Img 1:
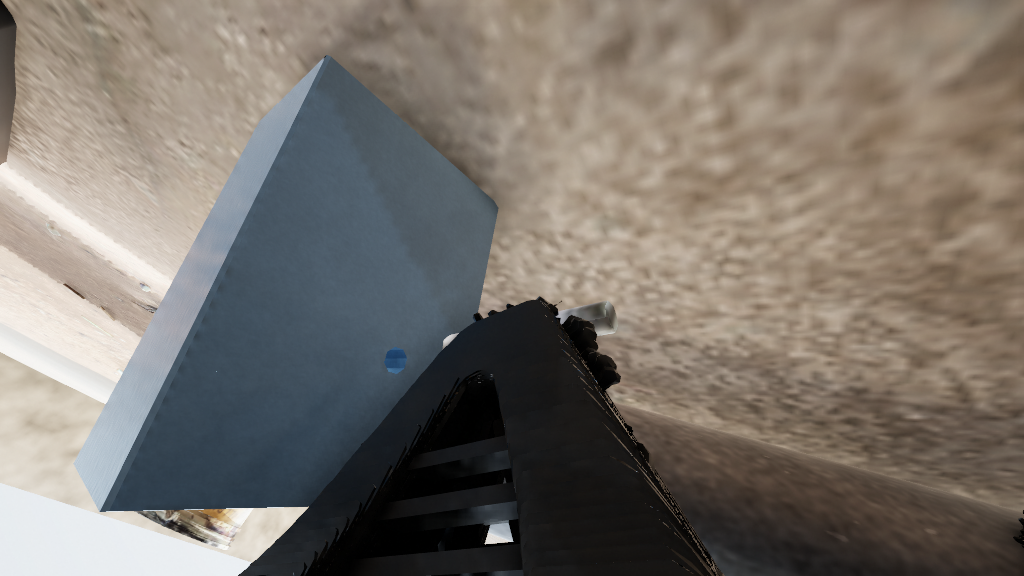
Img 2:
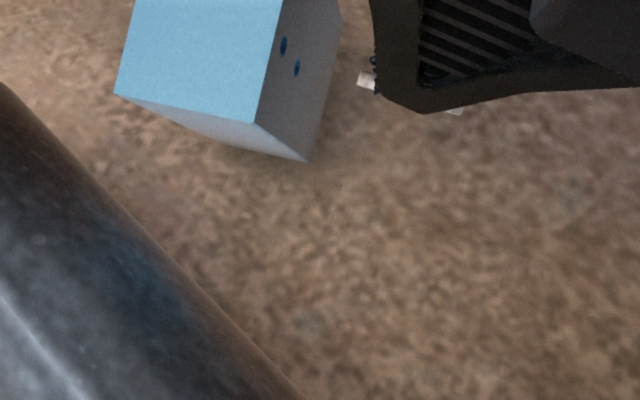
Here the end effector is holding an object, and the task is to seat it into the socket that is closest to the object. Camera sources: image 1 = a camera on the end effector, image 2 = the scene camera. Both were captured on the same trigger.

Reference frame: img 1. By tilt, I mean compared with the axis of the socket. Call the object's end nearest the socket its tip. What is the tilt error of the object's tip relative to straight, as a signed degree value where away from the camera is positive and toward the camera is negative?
-6°

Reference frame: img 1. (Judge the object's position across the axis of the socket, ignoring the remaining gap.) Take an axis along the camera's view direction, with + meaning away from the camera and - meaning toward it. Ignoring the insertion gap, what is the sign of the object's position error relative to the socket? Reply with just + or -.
-

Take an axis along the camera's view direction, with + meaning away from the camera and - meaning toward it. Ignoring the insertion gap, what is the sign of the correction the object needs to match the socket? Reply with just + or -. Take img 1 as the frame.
+

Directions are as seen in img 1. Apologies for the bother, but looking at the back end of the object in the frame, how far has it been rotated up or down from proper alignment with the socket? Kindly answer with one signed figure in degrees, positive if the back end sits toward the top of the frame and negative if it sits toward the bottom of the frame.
+7°

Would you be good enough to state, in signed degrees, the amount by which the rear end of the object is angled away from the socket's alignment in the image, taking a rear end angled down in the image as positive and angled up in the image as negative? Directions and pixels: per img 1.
-7°

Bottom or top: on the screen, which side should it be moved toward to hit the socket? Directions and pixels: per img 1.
bottom

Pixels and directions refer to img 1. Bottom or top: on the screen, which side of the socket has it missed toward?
top

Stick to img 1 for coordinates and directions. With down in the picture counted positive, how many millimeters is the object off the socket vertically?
-2.1 mm
